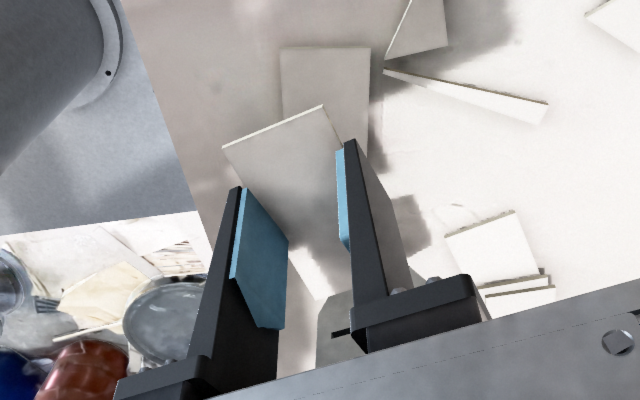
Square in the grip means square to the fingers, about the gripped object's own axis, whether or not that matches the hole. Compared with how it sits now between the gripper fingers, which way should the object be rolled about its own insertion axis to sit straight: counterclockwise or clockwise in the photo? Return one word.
clockwise
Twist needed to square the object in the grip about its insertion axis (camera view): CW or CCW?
CW
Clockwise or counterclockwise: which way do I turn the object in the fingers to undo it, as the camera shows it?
clockwise
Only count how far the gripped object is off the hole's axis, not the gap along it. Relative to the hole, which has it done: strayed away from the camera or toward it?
toward
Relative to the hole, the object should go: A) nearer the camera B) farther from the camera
B
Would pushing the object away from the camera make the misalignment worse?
No
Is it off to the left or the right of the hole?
right
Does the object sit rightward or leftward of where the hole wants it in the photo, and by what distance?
Rightward, 3 mm
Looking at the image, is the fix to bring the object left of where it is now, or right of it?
The fix is to bring it left.
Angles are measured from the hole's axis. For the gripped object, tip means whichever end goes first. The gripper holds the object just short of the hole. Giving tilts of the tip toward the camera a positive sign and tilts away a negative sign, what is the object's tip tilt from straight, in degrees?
+2°
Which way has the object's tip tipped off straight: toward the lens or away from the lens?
Toward the lens, by 2°.
